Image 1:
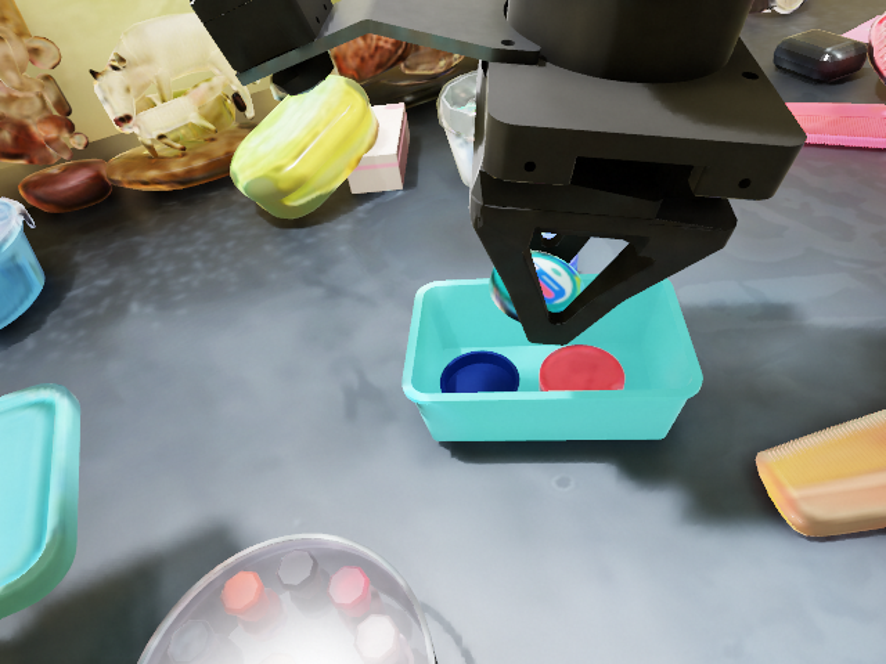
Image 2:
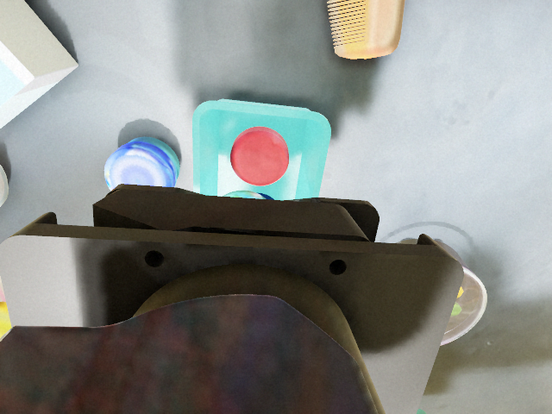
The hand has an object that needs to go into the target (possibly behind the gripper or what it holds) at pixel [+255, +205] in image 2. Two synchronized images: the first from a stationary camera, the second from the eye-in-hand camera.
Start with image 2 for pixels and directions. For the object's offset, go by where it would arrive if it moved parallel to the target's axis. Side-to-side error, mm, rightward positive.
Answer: -5.3 mm

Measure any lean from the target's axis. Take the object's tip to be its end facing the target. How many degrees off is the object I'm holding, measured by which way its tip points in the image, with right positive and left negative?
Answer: -3.0°

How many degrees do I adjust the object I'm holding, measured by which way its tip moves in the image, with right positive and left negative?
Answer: 3.0°

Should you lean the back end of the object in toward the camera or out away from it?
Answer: away

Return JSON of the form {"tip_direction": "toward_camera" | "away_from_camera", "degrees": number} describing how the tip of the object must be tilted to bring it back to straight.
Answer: {"tip_direction": "toward_camera", "degrees": 15.7}

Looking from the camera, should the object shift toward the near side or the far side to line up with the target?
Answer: Near side

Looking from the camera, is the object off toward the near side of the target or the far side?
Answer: Far side

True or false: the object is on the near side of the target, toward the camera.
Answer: False
